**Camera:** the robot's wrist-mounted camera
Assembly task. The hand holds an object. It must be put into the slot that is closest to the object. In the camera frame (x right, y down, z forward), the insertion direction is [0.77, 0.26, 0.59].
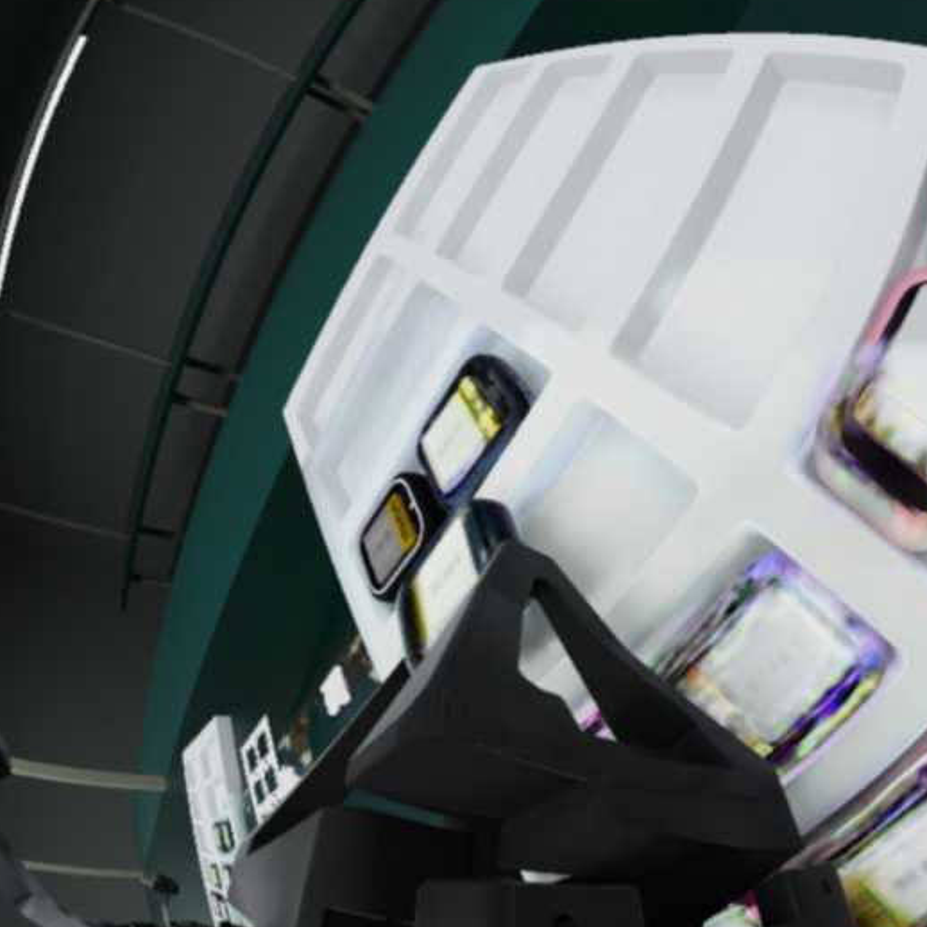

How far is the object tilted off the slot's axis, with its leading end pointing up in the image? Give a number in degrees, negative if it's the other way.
-11

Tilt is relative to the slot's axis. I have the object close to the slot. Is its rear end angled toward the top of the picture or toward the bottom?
Top

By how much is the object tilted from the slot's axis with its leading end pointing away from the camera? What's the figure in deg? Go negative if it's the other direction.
-9

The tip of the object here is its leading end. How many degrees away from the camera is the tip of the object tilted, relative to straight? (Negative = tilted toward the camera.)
-9°

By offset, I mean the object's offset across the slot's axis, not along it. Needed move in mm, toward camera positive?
9.0 mm
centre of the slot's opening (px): (511, 599)
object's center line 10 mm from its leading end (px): (446, 590)
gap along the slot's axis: 5.5 mm
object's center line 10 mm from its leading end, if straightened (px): (448, 596)
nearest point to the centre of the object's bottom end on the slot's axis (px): (497, 599)
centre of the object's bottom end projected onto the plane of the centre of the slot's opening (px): (489, 597)
